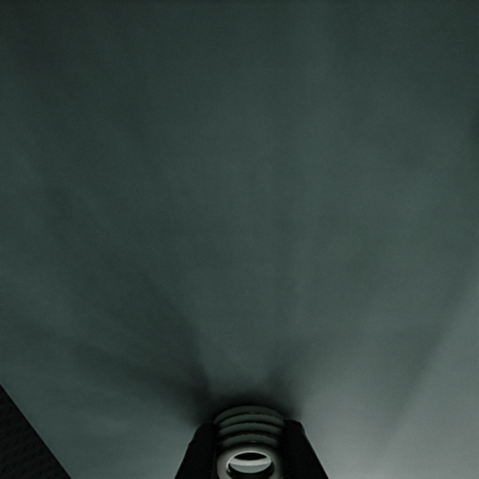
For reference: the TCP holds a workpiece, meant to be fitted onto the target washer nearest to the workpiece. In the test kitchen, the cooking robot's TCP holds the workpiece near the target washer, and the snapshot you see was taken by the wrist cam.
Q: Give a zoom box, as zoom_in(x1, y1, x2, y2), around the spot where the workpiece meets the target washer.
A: zoom_in(160, 319, 320, 479)
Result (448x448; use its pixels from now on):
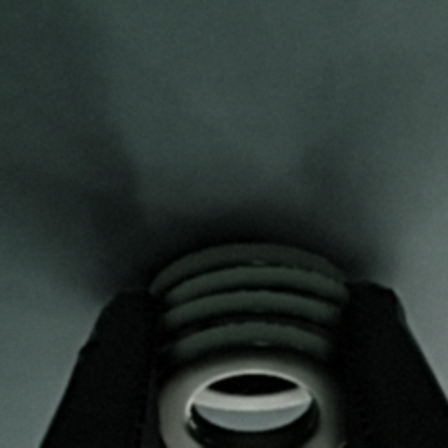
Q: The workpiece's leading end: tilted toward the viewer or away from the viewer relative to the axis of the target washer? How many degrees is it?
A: 10° away
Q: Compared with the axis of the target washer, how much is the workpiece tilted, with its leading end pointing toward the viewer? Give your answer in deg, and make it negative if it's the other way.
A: -10
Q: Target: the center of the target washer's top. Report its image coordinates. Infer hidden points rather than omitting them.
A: x=251, y=366
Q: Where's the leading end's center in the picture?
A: x=251, y=392
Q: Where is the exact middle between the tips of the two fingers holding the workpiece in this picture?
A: x=250, y=331
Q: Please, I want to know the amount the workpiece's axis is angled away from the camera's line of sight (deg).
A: 58
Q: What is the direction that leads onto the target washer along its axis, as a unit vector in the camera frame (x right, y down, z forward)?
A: [0.00, -0.57, 0.82]
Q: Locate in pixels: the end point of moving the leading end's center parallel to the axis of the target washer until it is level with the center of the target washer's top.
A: x=251, y=368
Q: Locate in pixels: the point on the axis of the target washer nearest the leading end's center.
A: x=252, y=390
